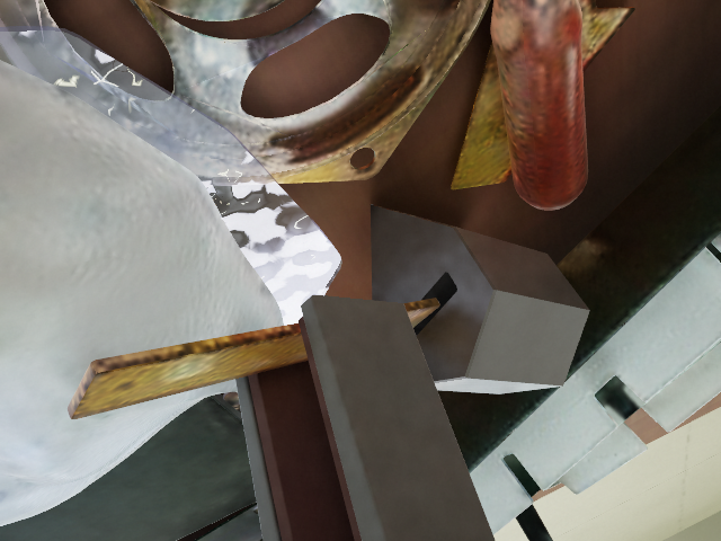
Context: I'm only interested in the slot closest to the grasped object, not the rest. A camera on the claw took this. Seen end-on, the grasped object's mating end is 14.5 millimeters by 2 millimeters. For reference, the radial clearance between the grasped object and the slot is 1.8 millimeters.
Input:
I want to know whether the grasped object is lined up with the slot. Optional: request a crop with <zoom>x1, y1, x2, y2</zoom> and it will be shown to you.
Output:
<zoom>240, 140, 610, 510</zoom>
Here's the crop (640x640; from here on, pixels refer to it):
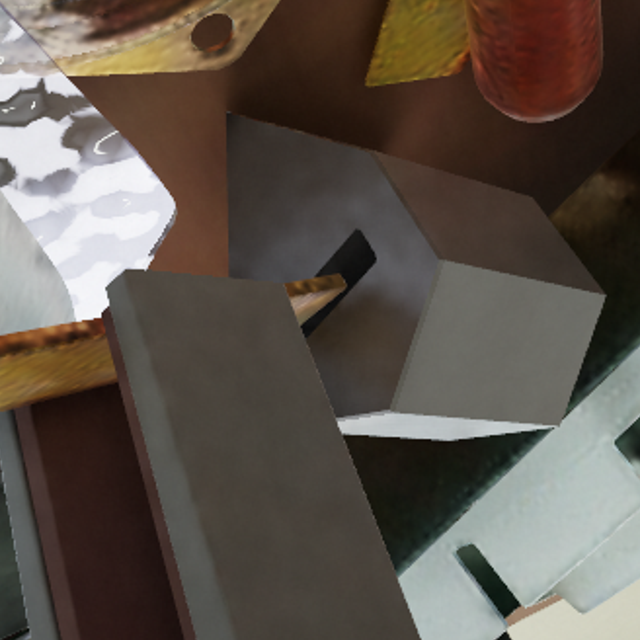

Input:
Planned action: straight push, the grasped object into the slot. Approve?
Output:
No. Tilt the grasped object's back end 13° up in the image and 9° farther from the camera, pivoting on its leading end. Twist it 10° counterclockwise, as seen from its back end. Move the grasped object 2.2 mm up in the image. Then push it straight in.

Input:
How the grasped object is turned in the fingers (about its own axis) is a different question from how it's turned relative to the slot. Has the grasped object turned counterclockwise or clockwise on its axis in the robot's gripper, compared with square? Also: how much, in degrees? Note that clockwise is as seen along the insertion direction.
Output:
counterclockwise, 2°

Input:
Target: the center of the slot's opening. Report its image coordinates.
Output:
(324, 291)

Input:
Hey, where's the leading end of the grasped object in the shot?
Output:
(311, 307)

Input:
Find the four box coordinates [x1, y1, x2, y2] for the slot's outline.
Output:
[274, 226, 378, 355]

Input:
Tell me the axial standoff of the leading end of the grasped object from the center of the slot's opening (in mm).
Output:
1.6 mm

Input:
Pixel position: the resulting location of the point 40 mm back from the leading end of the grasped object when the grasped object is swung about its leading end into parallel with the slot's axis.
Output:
(29, 263)
